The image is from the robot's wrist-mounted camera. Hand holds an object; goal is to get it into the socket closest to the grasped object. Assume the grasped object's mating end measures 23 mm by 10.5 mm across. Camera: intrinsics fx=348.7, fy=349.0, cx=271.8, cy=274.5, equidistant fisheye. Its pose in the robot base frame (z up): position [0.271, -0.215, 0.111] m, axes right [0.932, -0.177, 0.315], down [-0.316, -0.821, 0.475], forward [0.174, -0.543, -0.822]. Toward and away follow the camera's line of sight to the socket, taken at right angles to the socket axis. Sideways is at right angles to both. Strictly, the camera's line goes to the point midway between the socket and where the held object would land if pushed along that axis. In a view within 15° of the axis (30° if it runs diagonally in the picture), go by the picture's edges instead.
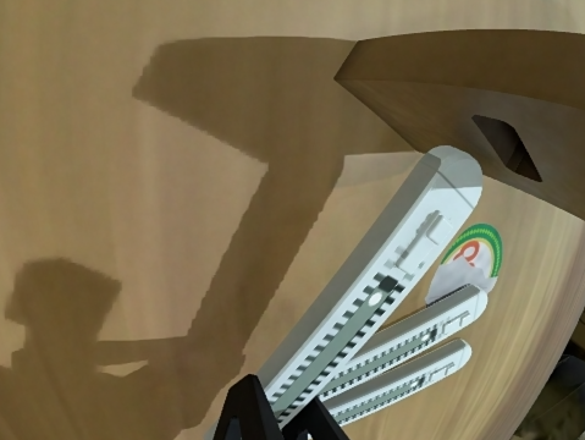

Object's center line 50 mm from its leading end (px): (369, 286)

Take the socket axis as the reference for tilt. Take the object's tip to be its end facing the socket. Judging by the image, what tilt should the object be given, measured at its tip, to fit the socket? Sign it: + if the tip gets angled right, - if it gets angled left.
-5°

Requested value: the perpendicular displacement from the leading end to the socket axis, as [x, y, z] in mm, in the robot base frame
[-5.1, 4.7, 17.4]

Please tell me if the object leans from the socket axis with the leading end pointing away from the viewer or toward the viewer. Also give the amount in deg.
Toward, 4°

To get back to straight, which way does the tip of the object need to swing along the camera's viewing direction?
Away from the camera

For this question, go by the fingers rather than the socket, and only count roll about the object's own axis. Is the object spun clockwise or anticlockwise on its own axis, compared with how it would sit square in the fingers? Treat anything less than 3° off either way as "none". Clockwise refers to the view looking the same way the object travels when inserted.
none
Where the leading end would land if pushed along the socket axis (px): (471, 149)
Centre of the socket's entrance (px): (509, 149)

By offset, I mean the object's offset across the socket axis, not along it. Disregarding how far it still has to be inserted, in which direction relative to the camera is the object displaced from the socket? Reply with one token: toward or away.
away

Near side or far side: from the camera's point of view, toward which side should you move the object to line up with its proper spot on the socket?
Near side
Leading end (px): (467, 155)

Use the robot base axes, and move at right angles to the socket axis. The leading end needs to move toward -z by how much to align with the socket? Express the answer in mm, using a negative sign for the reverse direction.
-17

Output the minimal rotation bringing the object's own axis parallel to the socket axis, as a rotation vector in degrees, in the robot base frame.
[-4, 4, 0]
